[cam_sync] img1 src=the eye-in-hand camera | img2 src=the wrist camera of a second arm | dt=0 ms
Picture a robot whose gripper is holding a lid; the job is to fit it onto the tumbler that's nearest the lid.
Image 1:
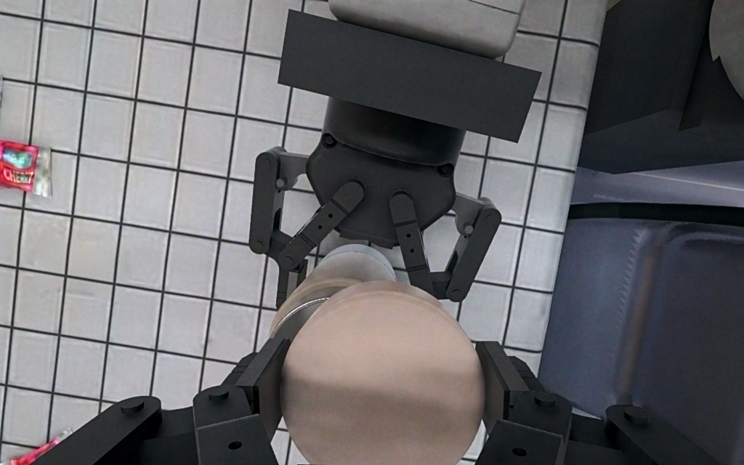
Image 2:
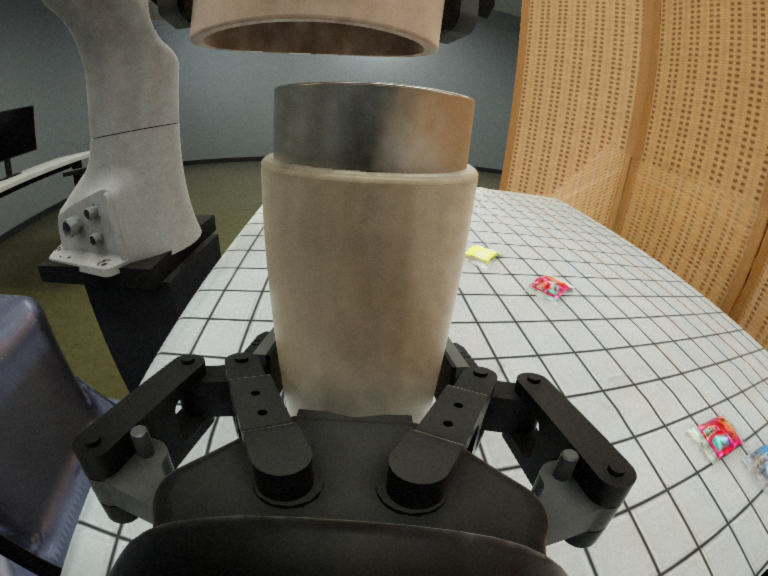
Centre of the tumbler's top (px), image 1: (335, 367)
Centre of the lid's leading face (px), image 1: (382, 367)
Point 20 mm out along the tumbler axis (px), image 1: (329, 389)
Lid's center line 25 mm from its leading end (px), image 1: (381, 394)
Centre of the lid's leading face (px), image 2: (313, 42)
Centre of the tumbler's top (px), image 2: (375, 89)
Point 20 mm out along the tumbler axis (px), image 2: (380, 24)
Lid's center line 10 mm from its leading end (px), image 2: (317, 7)
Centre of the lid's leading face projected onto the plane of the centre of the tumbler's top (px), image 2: (311, 86)
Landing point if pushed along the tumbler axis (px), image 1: (382, 355)
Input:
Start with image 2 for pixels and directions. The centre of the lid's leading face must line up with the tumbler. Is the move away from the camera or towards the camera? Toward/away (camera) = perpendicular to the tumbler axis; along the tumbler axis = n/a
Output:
Away
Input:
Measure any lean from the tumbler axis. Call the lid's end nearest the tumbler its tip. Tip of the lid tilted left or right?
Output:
Left
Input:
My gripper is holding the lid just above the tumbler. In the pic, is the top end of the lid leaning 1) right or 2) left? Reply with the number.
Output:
1
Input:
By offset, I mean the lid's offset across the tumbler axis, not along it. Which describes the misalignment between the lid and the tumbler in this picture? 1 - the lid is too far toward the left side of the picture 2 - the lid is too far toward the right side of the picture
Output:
1
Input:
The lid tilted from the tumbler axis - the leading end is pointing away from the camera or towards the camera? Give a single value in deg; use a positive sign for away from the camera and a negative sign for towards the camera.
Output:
3
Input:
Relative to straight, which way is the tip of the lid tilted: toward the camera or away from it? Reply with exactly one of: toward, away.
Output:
away
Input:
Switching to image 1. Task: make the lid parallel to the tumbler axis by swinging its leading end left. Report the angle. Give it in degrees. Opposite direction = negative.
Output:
2
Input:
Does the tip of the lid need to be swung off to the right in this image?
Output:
No.
